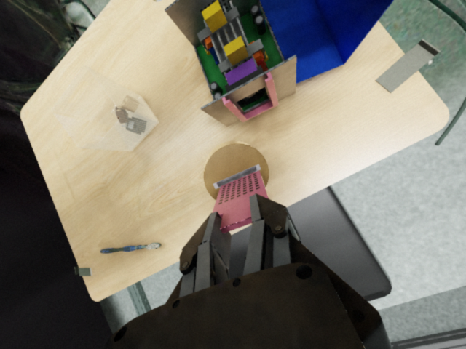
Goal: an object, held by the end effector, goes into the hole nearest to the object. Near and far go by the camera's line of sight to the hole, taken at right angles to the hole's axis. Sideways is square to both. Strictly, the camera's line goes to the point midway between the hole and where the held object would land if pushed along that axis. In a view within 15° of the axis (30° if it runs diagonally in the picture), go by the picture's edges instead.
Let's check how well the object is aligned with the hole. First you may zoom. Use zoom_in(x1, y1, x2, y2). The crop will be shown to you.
zoom_in(190, 150, 300, 260)
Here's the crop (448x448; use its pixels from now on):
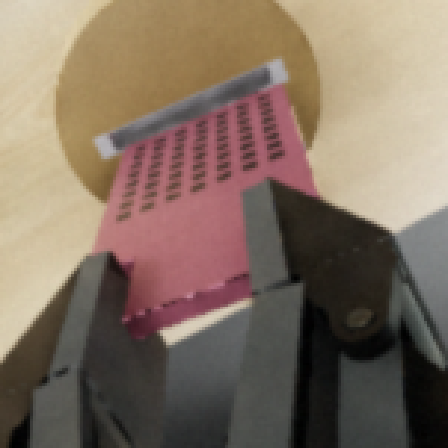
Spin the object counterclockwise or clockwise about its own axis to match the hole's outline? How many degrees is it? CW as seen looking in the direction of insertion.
Clockwise, 2 degrees
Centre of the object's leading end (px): (204,119)
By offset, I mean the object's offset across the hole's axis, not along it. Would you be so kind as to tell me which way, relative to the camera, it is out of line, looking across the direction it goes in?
Away from the camera
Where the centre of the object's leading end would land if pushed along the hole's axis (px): (201,113)
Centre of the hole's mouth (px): (191,109)
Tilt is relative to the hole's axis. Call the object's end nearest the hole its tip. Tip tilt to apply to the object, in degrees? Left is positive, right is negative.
+9°
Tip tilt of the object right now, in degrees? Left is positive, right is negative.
-9°
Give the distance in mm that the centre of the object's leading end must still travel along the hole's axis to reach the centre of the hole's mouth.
Can't tell exactly at this size: about 0 to 24 mm. A closer look would help.
